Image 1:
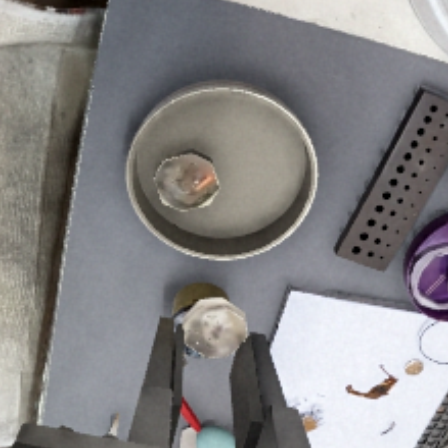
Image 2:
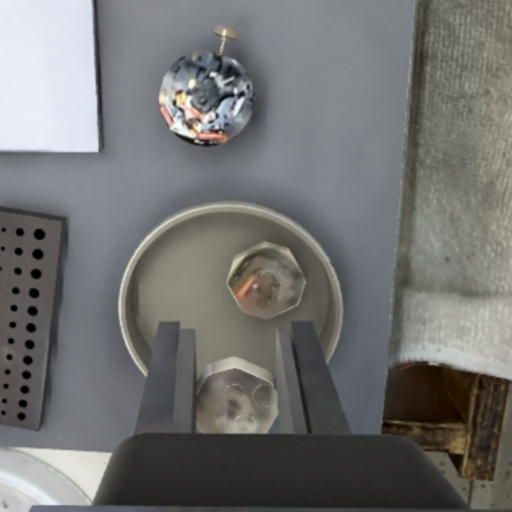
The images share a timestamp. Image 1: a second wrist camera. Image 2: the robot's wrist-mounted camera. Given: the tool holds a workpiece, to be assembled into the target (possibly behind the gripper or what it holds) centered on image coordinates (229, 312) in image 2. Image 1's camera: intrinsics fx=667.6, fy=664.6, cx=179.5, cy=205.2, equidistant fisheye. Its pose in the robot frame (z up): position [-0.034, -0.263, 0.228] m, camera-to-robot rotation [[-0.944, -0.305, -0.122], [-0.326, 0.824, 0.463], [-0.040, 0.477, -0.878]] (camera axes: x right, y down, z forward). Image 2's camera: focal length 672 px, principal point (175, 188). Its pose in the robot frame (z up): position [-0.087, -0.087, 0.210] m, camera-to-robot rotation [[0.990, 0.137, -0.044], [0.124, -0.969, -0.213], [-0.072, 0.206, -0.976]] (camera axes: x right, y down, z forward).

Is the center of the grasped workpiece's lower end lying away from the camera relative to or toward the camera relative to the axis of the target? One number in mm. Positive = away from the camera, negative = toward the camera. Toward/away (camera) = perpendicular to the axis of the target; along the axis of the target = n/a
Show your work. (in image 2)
Image 2: leading end at (234, 395), target at (229, 312)
Image 1: leading end at (214, 324), target at (222, 180)
Let g be the gap along the axis, d the offset away from image 2's camera, and s the offset to the right in image 2
s ≈ 0.9 mm
In image 2 it looks 16.5 mm out along the axis: 0.38 g + 0.93 d - 0.01 s = 16.5
In image 1 it looks 39.4 mm out along the axis: 0.44 g - 0.87 d - 0.2 s = 39.4
Solving: g = 69.2 mm, d = -10.5 mm
=> -10.5
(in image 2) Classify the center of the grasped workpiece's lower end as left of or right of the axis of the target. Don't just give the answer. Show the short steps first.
Leading end at (234, 395), target at (229, 312)
Gap along the axis ≈ 68.9 mm
Pushed straight in, it lands at (231, 280)
Its miss has a component of 2.9 px right
Scale that way ≈ 3.3 px/mm
Offset = 2.9 / 3.3 = 0.9 mm
=> Right
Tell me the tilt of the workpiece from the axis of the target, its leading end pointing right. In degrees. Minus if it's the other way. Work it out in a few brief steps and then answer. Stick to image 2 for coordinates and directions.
Leading end at (234, 395)
10 mm back along its center line: (236, 426)
If it were straight, that would be at (235, 422)
The difference has a component of 0.9 px right
At about 5.34 px/mm, that's 0.9 / 5.34 = 0.2 mm
Its rear end leans asin(0.2 / 10) = 1° that way, so its leading end points left
=> -1
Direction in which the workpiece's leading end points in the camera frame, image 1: [0.04, -0.41, 0.91]
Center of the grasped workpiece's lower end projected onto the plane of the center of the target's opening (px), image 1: (214, 204)
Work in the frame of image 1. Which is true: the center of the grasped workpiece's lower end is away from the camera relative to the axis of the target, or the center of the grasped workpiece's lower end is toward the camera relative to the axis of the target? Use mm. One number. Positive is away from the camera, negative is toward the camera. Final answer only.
10.0
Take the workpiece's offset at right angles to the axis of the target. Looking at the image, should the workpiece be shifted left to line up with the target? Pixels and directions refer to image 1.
No
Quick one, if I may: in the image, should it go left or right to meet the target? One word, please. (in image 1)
right
